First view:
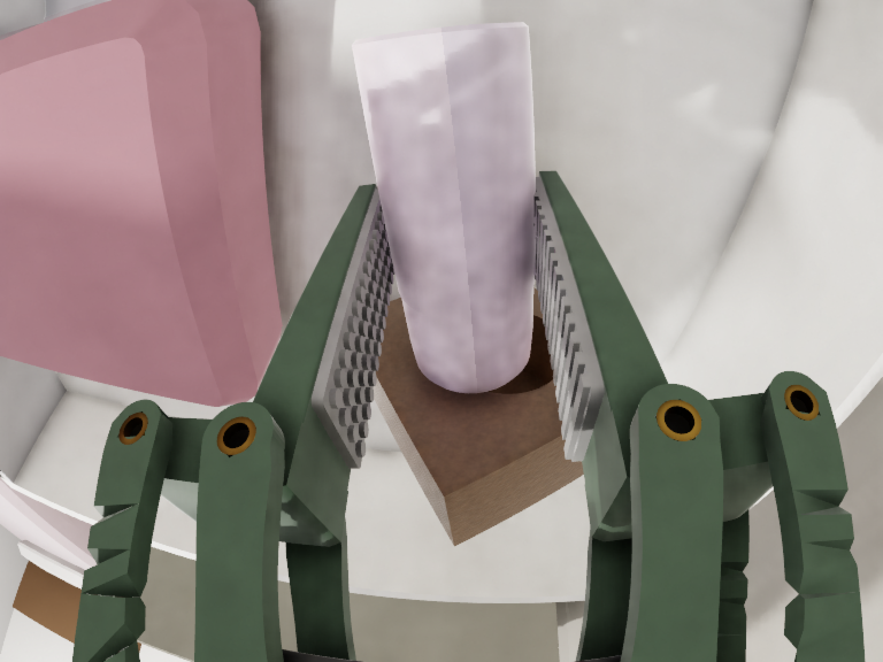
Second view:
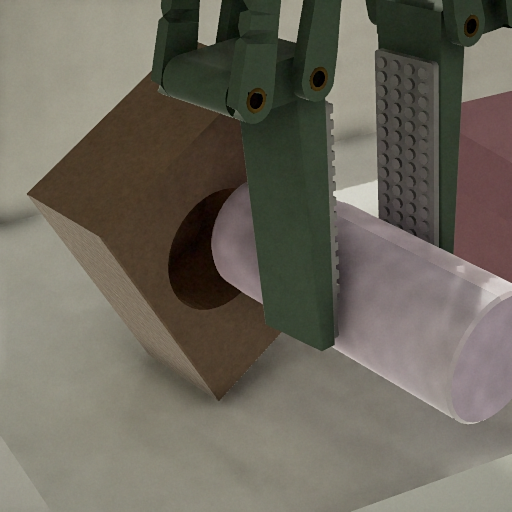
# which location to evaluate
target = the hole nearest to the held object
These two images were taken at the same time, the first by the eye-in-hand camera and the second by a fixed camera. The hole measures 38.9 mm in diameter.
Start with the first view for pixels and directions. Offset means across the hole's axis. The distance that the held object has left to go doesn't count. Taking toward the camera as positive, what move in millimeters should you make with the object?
-5 mm
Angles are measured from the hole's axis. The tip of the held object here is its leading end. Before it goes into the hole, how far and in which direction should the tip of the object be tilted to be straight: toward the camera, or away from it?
2° away from the camera
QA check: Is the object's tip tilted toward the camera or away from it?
The tip is tilted 2° toward the camera.
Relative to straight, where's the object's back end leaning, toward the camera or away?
It's leaning away from the camera.
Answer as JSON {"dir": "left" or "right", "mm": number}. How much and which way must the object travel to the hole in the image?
{"dir": "right", "mm": 11}
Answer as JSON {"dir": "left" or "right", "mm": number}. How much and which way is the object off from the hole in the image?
{"dir": "left", "mm": 11}
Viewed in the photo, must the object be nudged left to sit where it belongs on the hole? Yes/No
No
